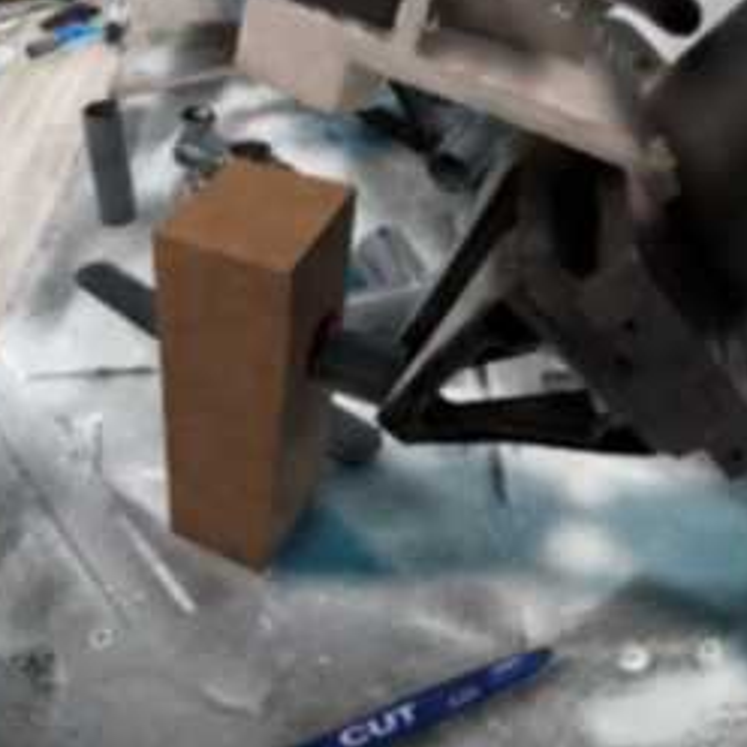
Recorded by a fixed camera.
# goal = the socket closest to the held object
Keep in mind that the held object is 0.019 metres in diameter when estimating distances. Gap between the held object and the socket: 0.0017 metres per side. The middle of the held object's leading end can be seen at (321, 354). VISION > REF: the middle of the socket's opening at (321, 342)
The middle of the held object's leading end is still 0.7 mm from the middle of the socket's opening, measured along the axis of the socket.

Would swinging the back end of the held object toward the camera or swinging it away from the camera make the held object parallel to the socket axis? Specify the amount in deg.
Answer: Toward, 4°
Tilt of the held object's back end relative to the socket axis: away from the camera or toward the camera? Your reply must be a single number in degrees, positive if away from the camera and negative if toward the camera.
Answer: 4
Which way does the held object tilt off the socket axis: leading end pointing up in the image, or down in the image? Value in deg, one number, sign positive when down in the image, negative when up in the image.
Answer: 1
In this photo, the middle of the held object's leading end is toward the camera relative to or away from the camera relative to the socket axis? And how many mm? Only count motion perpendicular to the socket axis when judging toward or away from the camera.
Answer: Hard to tell from this view: probably between 10.0 mm toward and 5.0 mm away. A closer look or another angle would help.
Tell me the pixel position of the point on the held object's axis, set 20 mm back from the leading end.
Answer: (386, 374)
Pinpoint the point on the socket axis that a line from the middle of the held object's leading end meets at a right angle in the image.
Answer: (323, 343)
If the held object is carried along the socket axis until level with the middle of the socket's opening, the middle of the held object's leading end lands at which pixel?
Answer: (319, 354)
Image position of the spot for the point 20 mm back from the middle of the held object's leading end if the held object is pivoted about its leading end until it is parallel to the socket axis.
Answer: (385, 376)
